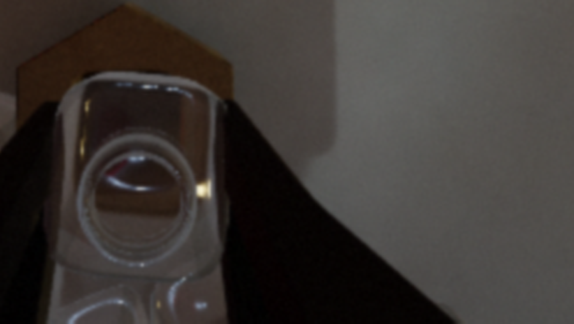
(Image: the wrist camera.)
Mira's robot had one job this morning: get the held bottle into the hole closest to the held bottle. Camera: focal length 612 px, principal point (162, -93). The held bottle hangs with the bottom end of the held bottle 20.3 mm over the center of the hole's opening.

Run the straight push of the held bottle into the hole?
Not yet. Tilt the held bottle's back end 5° toward the bottom of the picture, pivoting on its leading end. Roll it 6° counterclockwise, as seen from its back end. Move the held bottle 5 mm left and 2 mm toward the bottom of the picture. Then slide it straight in.
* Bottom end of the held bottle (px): (142, 141)
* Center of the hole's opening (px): (124, 131)
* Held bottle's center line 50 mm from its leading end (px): (138, 191)
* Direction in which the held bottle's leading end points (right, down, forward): [-0.02, 0.23, 0.97]
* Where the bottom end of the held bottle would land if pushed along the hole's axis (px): (144, 122)
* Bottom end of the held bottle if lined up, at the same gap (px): (119, 151)
